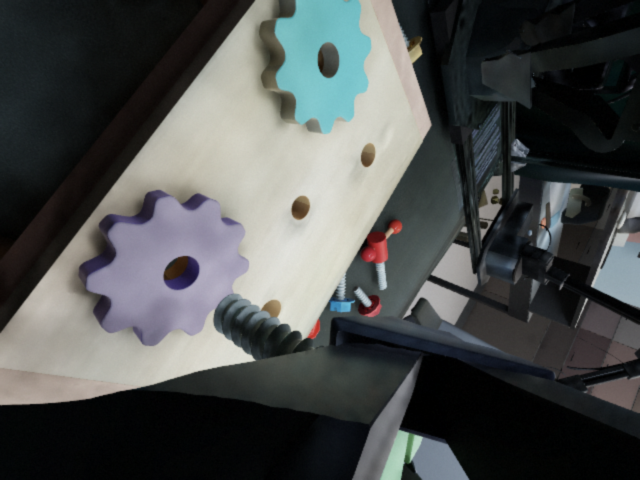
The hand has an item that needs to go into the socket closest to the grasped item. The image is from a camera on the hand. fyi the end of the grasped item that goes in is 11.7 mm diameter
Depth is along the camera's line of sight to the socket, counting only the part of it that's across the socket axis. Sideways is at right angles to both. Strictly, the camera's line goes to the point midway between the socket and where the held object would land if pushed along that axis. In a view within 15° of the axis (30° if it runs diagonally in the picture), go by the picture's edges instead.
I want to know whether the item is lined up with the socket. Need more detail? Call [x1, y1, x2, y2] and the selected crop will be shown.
[130, 170, 340, 380]
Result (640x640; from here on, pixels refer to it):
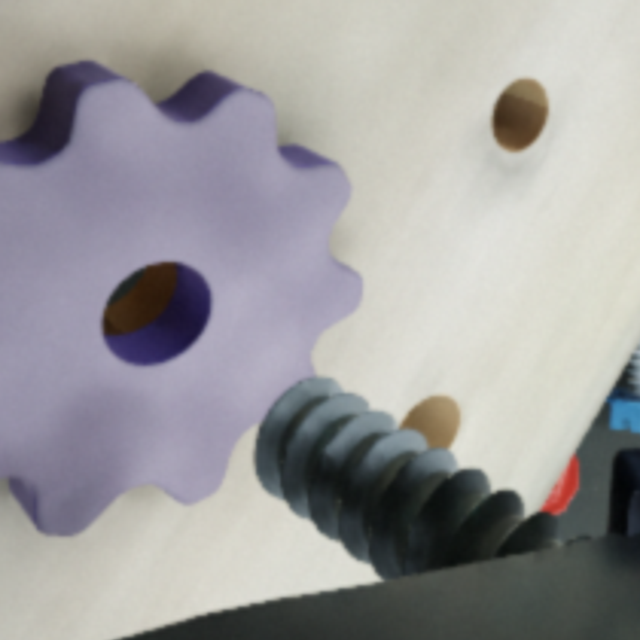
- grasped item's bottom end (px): (295, 423)
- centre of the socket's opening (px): (159, 314)
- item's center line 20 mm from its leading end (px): (438, 519)
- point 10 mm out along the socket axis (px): (202, 350)
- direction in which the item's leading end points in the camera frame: [-0.76, -0.29, 0.58]
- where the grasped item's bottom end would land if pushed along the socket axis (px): (180, 326)
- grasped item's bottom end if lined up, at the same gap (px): (273, 411)
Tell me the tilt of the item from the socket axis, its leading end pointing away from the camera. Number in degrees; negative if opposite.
-3
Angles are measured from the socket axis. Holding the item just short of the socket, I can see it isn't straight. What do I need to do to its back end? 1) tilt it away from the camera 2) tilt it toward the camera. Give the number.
2
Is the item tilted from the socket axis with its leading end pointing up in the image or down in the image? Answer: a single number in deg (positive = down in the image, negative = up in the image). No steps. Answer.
4
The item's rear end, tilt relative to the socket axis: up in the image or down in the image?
up
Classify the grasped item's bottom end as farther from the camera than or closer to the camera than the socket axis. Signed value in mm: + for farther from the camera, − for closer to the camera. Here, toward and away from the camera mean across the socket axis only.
3.1
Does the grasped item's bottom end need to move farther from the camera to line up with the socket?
no
